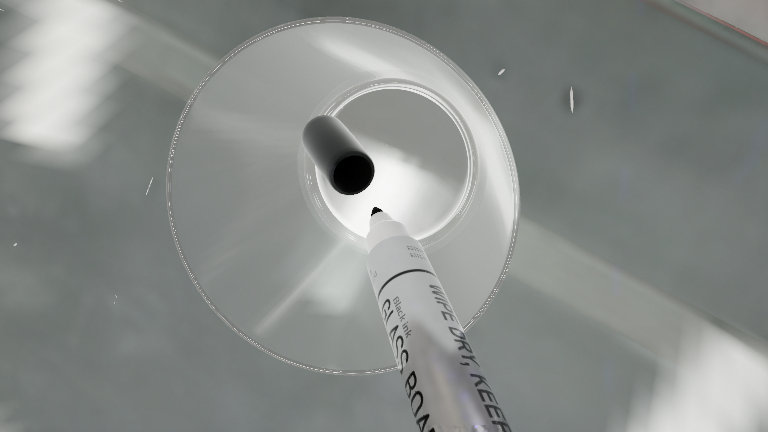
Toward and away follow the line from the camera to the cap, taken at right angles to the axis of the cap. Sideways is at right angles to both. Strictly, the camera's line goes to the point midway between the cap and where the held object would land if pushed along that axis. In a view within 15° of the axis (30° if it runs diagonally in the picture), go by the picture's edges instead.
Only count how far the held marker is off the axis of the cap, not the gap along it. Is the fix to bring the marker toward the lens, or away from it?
Toward the lens, 4.7 mm.
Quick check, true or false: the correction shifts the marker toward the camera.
True
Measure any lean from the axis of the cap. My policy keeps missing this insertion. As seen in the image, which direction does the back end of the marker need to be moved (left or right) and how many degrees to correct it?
Right, 9 degrees
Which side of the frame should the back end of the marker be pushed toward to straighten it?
Right
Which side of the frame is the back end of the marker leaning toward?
Left
